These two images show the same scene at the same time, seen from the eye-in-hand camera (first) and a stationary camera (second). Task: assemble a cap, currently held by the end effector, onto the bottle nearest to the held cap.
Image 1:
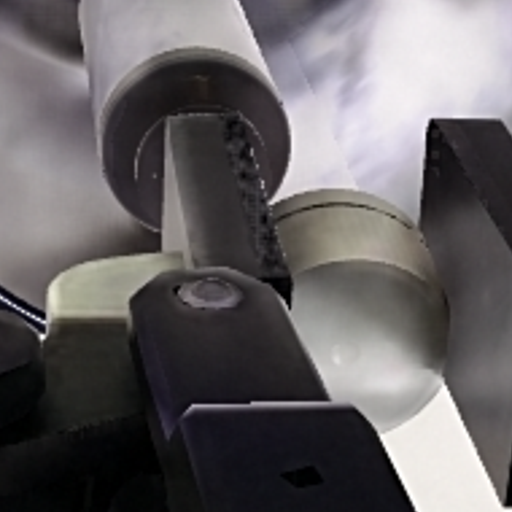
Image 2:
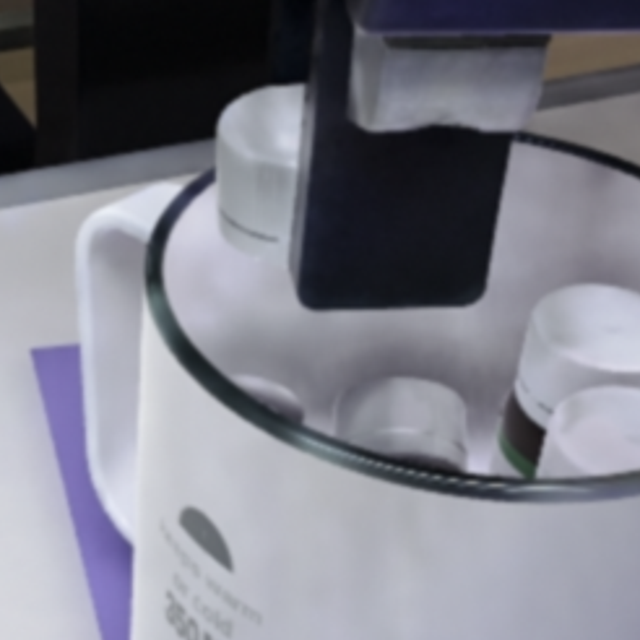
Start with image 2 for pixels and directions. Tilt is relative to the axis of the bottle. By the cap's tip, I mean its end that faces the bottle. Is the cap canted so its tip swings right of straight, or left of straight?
Right
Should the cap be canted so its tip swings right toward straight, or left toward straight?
Left
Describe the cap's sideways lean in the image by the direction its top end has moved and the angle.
Left, 4.6°
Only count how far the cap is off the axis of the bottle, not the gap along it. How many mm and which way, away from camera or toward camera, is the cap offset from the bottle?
6.9 mm toward the camera.
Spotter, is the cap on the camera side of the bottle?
Yes
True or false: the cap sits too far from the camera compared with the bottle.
False
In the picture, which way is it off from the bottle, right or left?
right
